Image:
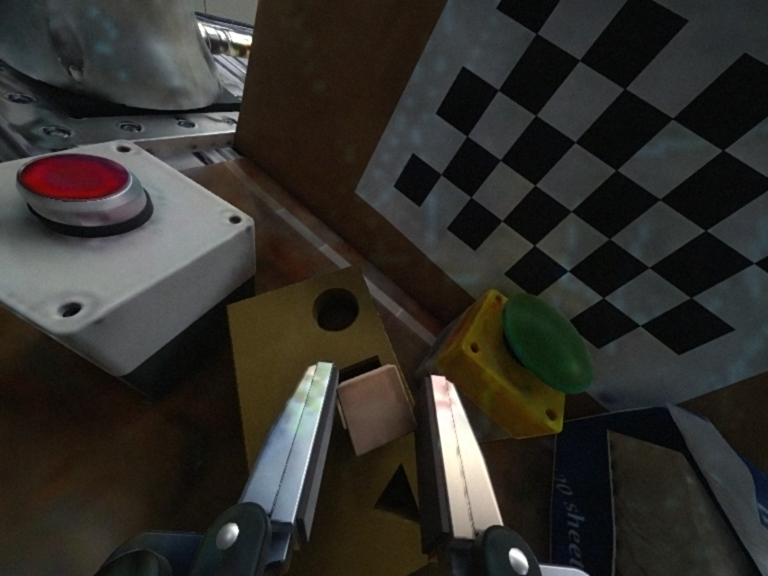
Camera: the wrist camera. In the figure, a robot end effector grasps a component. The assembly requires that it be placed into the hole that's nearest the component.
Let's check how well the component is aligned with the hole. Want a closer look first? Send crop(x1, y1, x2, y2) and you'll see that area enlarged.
crop(230, 300, 420, 490)
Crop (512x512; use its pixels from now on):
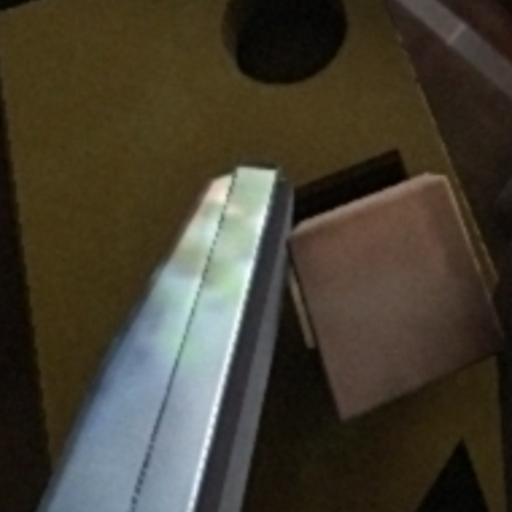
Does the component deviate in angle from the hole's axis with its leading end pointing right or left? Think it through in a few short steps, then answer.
Leading end at x=387, y=267
10 mm back along its center line: x=390, y=279
If it were straight, that would be at x=386, y=265
The difference has a component of 5.1 px right
At about 8.05 px/mm, that's 5.1 / 8.05 = 0.6 mm
Its rear end leans asin(0.6 / 10) = 3° that way, so its leading end points left
Final answer: Left
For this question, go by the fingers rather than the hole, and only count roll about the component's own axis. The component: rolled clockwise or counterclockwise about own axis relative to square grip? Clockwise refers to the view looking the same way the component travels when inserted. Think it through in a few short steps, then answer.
Across its leading end, its midline runs from x=319, y=295 to x=452, y=240
Square in the fingers, that would run from x=316, y=259 to x=456, y=274
So it's rolled about 26° counterclockwise
Final answer: Counterclockwise
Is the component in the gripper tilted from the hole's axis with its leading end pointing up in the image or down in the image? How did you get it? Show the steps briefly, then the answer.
Leading end at x=387, y=267
10 mm back along its center line: x=390, y=279
If it were straight, that would be at x=386, y=265
The difference has a component of 14.1 px down in the image
At about 8.86 px/mm, that's 14.1 / 8.86 = 1.6 mm
Its rear end leans asin(1.6 / 10) = 9° that way, so its leading end points up in the image
Final answer: Up
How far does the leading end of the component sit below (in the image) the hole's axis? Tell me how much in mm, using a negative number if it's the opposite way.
3.5
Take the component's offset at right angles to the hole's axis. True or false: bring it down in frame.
False
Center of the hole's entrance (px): x=355, y=242
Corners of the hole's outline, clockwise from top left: x=265, y=199, x=397, y=147, x=450, y=287, x=308, y=350
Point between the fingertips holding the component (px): x=401, y=217
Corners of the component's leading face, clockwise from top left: x=297, y=223, x=428, y=172, x=477, y=311, x=341, y=370
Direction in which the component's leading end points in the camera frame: [-0.09, 0.28, 0.96]
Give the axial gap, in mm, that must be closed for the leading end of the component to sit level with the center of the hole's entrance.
Unclear from nearly end-on: roughly 0 to 12 mm. A side view would settle it.
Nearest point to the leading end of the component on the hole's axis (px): x=353, y=240
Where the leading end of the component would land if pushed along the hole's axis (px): x=387, y=268
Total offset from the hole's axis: 5.9 mm
